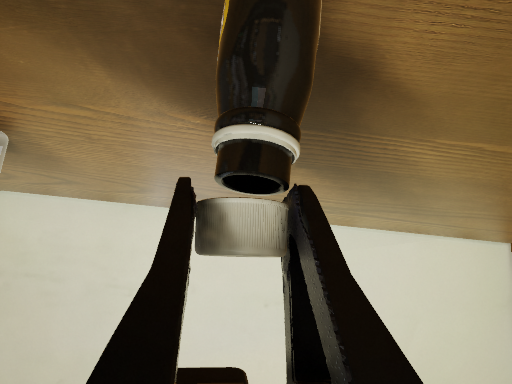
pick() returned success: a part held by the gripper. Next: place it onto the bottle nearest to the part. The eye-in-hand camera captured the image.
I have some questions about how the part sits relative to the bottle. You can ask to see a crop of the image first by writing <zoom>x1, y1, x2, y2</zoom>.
<zoom>160, 120, 320, 280</zoom>
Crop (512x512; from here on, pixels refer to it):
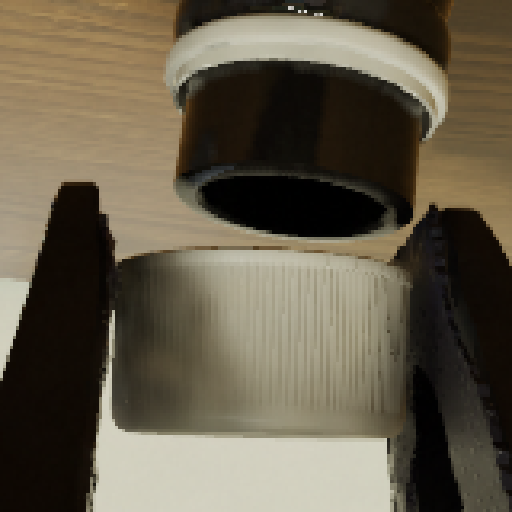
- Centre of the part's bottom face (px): (263, 272)
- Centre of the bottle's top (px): (293, 209)
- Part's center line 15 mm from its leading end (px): (258, 424)
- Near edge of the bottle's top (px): (299, 168)
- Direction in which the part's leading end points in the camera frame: [0.02, -0.98, 0.19]
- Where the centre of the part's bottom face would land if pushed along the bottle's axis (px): (270, 211)
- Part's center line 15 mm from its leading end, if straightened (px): (245, 422)
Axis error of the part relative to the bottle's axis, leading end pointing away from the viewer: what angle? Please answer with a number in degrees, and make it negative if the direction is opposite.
-5
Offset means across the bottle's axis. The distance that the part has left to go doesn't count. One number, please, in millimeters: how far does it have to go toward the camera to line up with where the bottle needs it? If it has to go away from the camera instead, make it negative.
+1.7 mm
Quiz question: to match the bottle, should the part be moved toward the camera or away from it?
Toward it
